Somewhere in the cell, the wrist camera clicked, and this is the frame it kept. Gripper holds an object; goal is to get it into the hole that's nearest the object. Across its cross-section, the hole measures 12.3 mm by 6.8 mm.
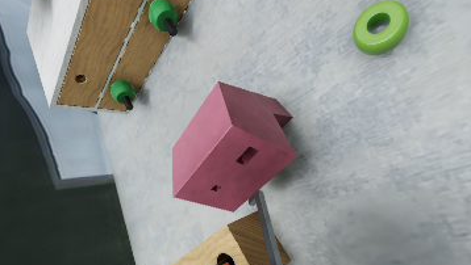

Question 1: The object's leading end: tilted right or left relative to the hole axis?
Right

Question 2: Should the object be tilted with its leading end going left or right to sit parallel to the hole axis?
Left

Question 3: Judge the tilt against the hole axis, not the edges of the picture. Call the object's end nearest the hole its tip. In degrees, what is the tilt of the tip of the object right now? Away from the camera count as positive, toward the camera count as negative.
+5°

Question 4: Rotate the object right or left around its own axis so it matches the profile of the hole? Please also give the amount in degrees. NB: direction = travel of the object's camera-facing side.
Unclear from this view: somewhere between 5° left and 24° right. I'd look again from closer, or from another side.

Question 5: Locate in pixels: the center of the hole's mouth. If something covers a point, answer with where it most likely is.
(247, 156)

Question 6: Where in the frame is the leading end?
(255, 195)

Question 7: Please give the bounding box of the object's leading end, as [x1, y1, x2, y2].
[247, 188, 263, 201]

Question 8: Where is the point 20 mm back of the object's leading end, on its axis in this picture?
(264, 235)

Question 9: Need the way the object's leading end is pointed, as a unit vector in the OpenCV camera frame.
[-0.07, -0.66, 0.75]

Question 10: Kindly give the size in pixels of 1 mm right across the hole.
1.9

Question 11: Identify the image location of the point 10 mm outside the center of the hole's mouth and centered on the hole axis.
(251, 169)

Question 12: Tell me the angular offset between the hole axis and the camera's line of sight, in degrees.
47

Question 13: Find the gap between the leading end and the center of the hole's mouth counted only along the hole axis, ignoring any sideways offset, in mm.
25.5

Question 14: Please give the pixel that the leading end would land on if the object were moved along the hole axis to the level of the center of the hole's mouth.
(242, 156)
